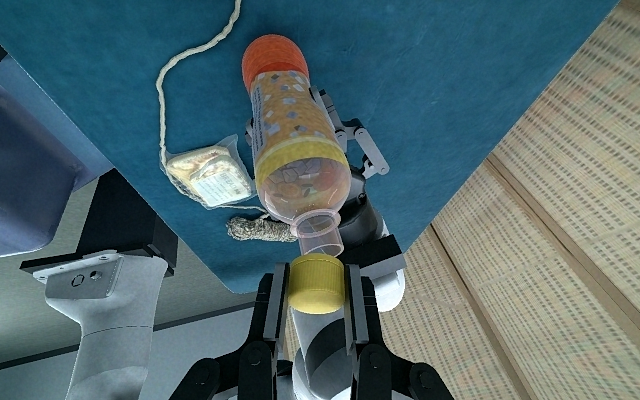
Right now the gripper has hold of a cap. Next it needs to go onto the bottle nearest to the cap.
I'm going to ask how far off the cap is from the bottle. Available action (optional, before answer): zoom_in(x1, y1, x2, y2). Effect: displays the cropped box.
zoom_in(270, 210, 370, 310)
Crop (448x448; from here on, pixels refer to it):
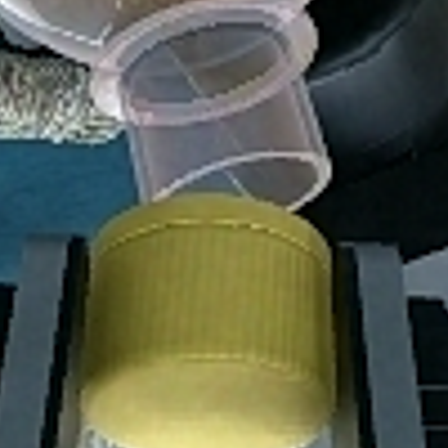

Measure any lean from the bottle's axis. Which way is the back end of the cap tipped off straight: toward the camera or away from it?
The back end is tipped toward the camera.

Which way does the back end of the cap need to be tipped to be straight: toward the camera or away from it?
The back end needs to be tipped away from the camera.

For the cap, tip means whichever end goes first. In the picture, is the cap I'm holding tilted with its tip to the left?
No

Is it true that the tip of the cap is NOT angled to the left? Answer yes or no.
yes

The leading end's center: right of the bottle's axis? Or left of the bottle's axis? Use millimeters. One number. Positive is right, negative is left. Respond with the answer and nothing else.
-6
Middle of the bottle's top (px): (239, 196)
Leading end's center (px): (210, 261)
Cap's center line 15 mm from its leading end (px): (207, 374)
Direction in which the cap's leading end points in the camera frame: [0.02, -0.69, 0.72]
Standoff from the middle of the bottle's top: 7 mm
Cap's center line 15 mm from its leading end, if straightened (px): (240, 379)
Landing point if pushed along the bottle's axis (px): (198, 213)
